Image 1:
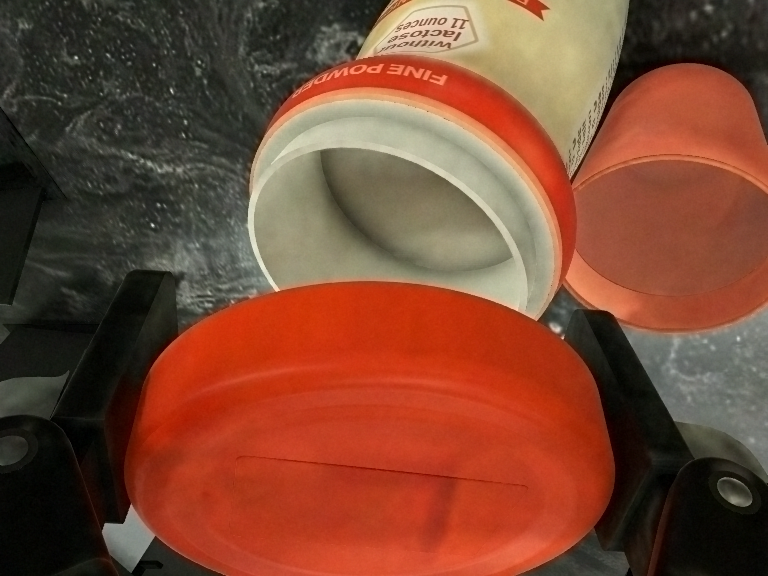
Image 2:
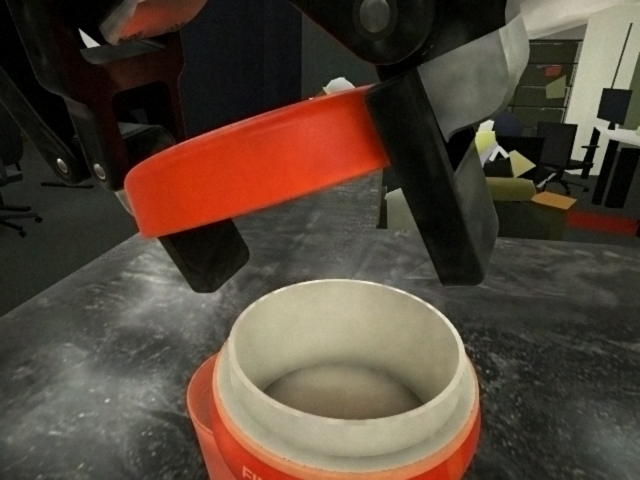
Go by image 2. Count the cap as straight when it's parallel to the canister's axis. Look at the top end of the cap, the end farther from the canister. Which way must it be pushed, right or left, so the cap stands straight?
Right
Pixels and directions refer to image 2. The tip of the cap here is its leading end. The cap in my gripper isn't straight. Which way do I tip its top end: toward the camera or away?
Toward the camera.
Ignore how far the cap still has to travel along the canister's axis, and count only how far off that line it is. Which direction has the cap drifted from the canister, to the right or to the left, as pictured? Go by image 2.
It has drifted to the left.
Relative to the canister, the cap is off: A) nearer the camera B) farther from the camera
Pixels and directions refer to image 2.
B
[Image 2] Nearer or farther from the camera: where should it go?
nearer
